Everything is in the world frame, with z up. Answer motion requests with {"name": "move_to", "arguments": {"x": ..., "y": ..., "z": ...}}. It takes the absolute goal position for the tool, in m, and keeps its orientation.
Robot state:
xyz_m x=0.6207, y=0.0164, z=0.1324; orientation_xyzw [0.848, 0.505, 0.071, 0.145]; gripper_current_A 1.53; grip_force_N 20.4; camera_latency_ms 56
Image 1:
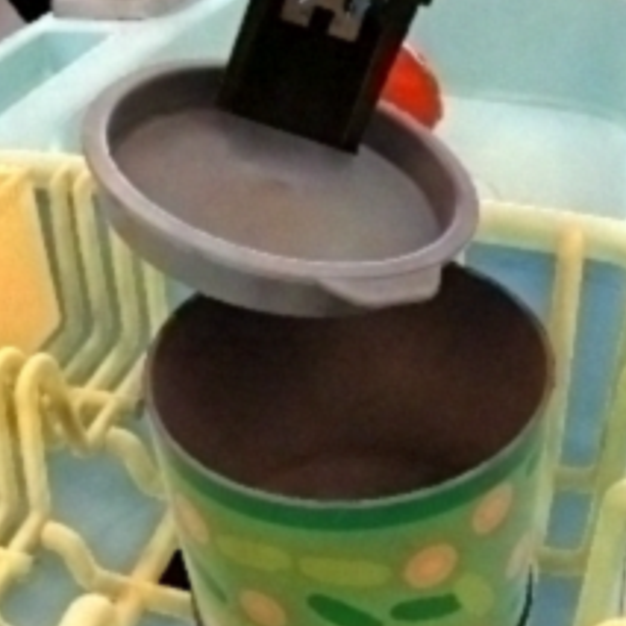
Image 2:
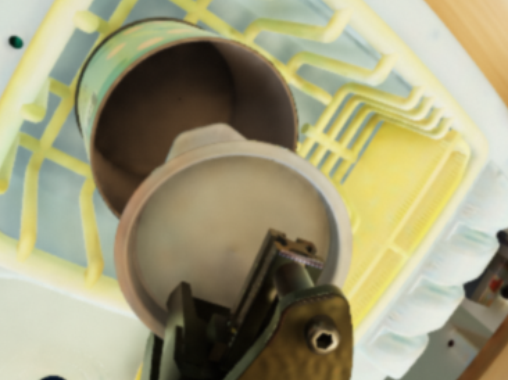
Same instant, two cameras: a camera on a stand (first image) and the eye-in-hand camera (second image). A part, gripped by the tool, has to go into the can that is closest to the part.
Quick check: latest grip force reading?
20.4 N
